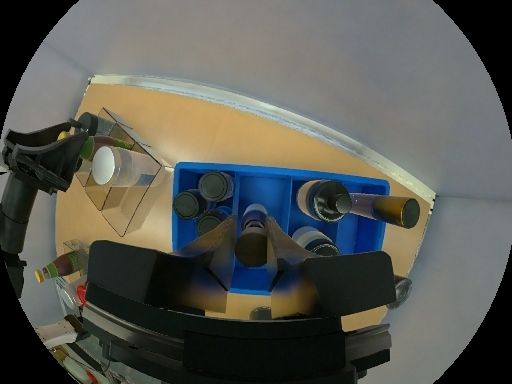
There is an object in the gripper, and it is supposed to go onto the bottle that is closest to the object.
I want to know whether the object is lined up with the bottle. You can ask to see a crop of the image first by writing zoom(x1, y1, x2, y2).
zoom(220, 180, 320, 280)
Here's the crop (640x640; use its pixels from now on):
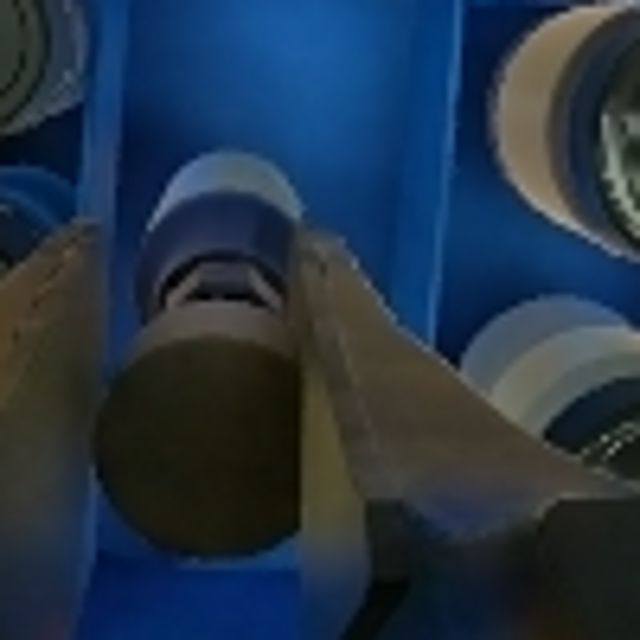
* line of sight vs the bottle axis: 15 degrees
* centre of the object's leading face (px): (219, 403)

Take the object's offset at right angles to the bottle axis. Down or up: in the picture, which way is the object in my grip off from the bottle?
up

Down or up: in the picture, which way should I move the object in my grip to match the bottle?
down
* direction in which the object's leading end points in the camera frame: [0.02, -0.03, 1.00]

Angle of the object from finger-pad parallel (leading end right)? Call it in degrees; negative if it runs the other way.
-1
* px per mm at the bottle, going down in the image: 6.0
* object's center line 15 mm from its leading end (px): (215, 443)
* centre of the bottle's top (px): (223, 343)
